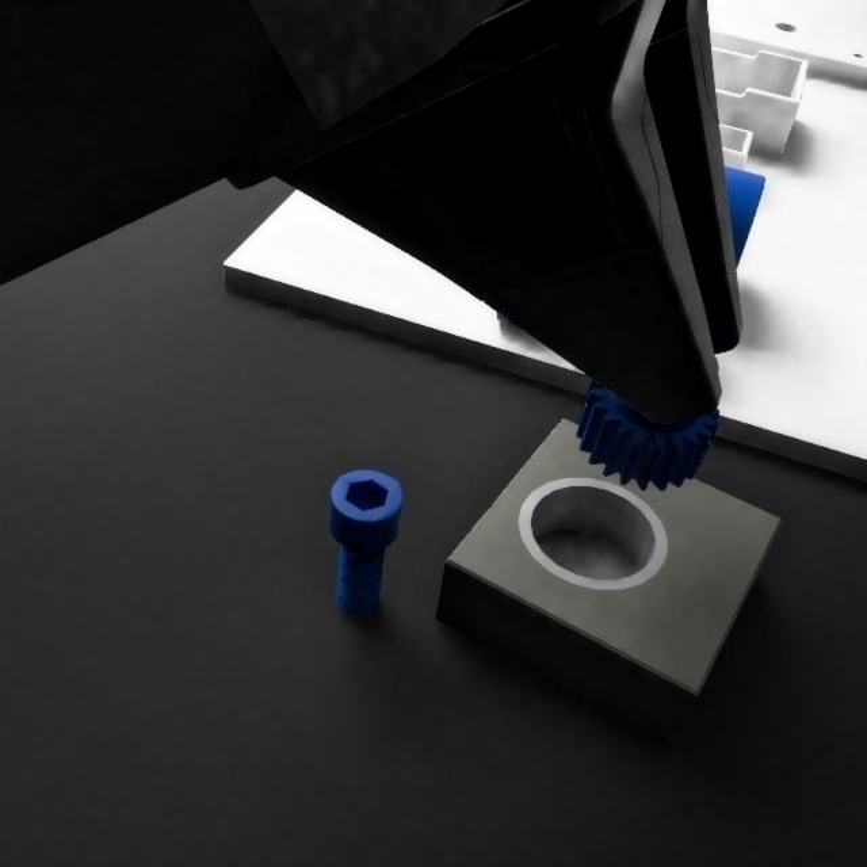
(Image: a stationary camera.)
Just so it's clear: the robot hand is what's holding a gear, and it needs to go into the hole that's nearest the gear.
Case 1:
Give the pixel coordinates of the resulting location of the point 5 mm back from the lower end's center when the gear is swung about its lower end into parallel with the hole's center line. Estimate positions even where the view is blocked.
(645, 423)
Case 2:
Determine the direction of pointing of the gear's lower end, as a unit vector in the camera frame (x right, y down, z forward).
[-0.14, 0.72, 0.68]
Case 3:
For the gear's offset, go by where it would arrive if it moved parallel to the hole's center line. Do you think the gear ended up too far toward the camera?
No
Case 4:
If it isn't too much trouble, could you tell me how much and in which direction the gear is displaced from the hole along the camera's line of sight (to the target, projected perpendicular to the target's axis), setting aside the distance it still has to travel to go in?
4 mm away from the camera
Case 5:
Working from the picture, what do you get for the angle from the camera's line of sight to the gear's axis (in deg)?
49°
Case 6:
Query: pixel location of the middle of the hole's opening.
(593, 530)
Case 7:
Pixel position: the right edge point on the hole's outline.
(654, 551)
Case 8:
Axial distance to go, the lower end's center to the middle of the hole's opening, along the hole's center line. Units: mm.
19 mm
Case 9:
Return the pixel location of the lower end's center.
(638, 444)
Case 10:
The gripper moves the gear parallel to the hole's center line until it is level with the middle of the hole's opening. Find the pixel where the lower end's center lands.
(613, 520)
